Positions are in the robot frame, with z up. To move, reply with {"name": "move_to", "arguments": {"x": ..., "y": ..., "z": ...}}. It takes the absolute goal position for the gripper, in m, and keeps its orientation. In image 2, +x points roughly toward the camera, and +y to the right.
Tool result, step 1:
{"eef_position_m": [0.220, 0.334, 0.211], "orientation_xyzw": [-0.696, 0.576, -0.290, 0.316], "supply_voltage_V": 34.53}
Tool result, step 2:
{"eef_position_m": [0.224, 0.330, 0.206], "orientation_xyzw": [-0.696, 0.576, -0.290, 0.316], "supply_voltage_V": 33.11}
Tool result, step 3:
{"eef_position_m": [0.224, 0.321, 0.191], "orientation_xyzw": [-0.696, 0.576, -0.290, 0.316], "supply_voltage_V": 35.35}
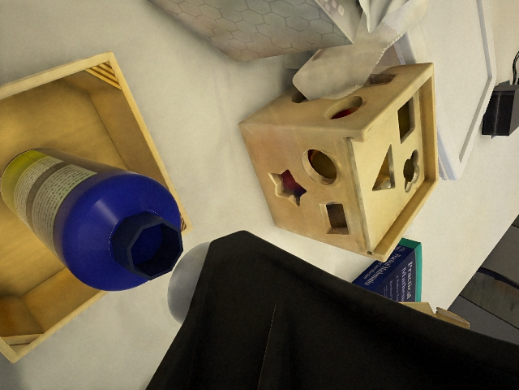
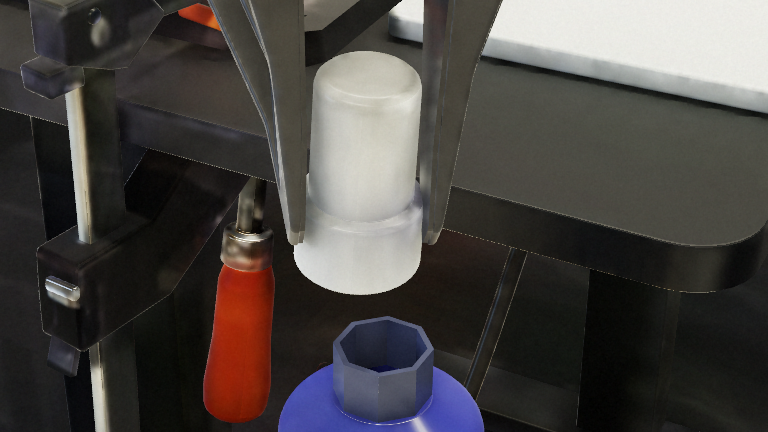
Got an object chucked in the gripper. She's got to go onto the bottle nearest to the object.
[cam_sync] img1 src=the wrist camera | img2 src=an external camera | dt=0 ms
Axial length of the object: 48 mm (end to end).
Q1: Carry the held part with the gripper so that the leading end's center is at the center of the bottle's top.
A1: {"name": "move_to", "arguments": {"x": 0.224, "y": 0.327, "z": 0.166}}

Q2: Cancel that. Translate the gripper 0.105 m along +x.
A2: {"name": "move_to", "arguments": {"x": 0.329, "y": 0.321, "z": 0.191}}

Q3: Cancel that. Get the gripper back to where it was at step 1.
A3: {"name": "move_to", "arguments": {"x": 0.220, "y": 0.334, "z": 0.211}}
